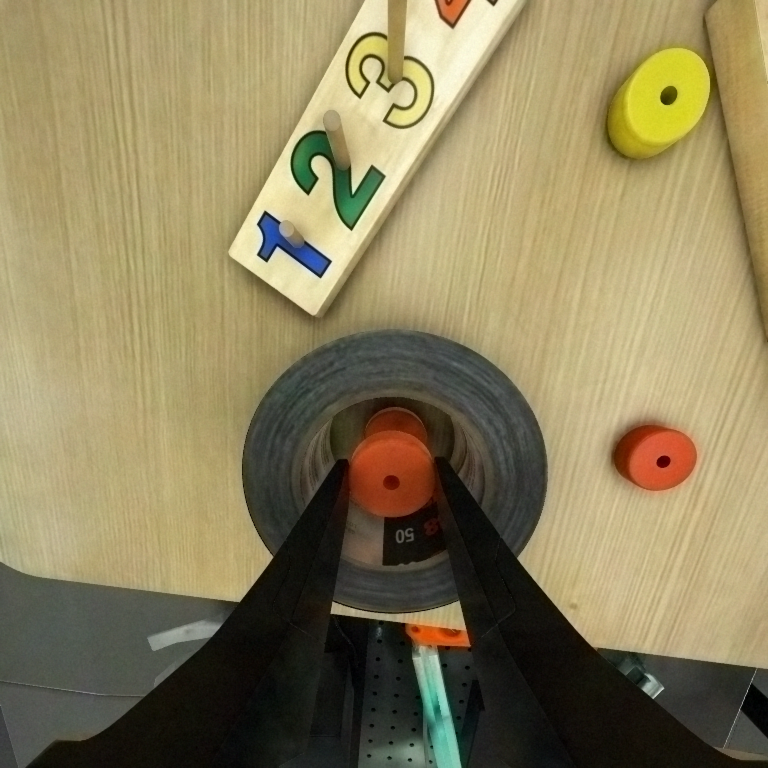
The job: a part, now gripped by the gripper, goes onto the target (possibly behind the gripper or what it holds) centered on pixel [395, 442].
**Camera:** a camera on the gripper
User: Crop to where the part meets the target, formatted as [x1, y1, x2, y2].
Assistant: [300, 360, 470, 530]
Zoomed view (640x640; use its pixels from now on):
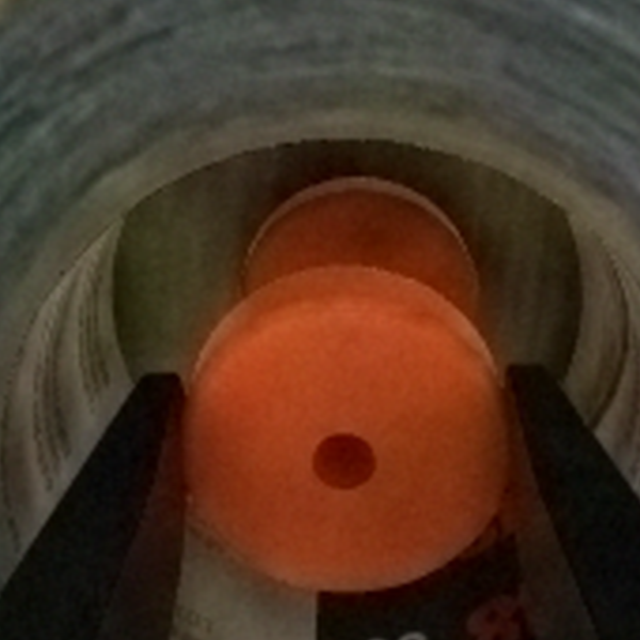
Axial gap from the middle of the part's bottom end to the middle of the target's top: 28 mm
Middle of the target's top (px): (358, 310)
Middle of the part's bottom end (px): (344, 404)
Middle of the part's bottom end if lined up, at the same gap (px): (362, 405)
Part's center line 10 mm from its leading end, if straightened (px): (344, 451)
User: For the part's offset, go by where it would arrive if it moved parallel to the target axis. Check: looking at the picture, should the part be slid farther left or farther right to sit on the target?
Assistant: Farther right
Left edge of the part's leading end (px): (191, 405)
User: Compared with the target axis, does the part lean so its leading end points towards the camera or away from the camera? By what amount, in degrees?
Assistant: Towards, 3°
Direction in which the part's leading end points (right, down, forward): [0.03, -0.22, 0.98]
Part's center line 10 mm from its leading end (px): (345, 455)
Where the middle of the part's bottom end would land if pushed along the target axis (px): (344, 309)
